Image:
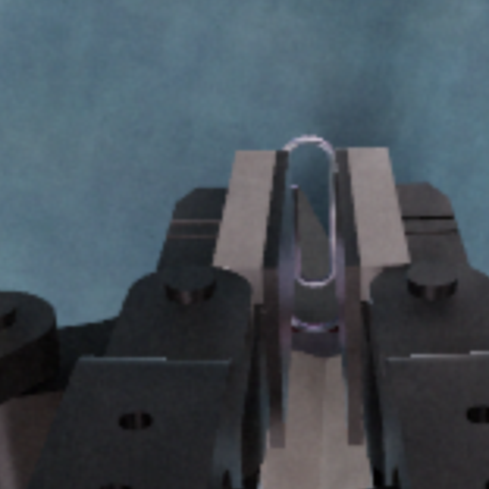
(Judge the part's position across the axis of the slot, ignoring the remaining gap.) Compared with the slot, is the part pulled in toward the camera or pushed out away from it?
Pulled in
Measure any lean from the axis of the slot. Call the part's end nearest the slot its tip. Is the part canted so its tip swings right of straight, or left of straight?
Right
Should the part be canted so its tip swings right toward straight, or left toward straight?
Left
